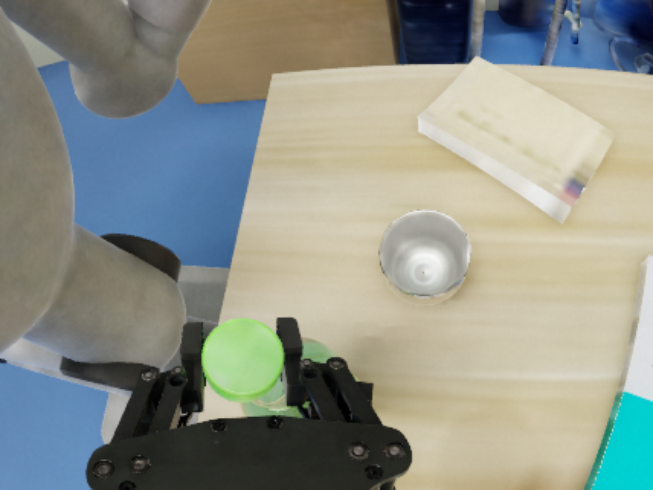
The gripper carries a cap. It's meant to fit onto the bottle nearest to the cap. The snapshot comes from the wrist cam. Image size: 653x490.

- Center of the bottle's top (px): (267, 379)
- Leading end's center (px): (242, 365)
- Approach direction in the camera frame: [0.36, 0.42, 0.83]
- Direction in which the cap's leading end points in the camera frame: [0.01, 0.47, 0.88]
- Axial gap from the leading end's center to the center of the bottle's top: 34 mm
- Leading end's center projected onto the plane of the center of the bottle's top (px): (267, 376)

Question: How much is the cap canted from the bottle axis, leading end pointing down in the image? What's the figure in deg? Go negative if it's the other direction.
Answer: 9.7

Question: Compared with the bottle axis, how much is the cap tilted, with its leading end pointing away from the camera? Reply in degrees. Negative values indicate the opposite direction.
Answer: 17.7

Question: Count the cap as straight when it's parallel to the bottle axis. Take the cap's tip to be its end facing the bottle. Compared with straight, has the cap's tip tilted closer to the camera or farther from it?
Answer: Farther from the camera.
